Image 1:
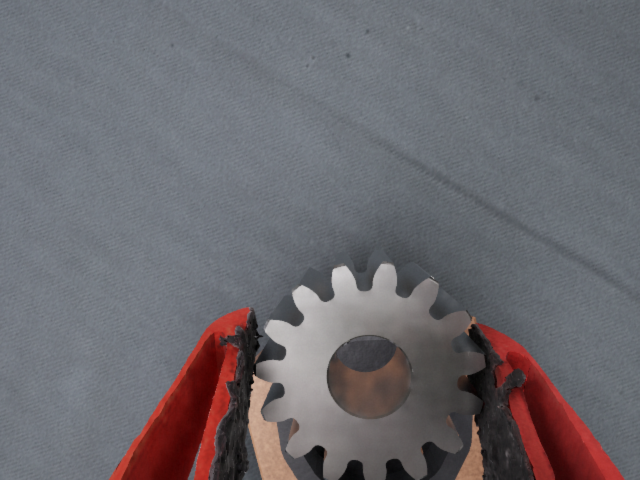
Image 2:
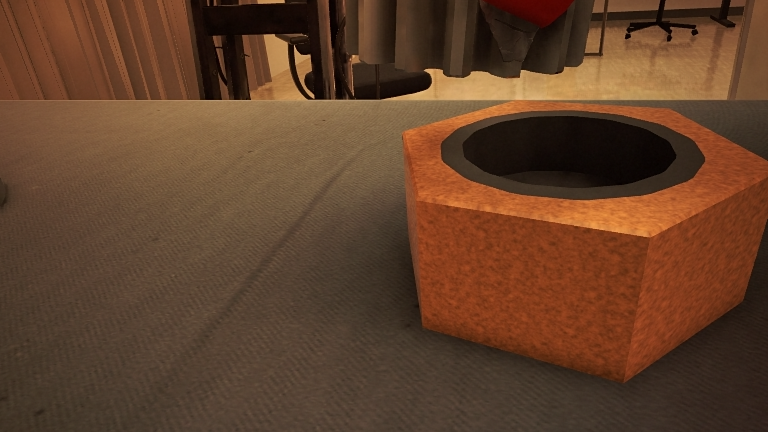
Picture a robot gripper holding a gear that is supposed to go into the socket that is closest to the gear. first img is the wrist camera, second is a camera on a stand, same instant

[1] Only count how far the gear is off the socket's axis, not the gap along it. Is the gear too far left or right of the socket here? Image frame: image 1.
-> left
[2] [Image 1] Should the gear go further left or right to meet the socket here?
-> right
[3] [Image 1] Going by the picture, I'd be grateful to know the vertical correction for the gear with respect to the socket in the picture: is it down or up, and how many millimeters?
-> Down, 26.1 mm
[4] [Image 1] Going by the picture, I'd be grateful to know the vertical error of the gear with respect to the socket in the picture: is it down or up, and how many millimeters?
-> Up, 26.1 mm
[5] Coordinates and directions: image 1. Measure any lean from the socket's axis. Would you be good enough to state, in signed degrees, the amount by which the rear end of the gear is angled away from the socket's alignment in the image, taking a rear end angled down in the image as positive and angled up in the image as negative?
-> +5°
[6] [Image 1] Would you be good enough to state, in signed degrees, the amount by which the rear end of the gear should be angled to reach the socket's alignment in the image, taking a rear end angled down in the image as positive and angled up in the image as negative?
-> -5°
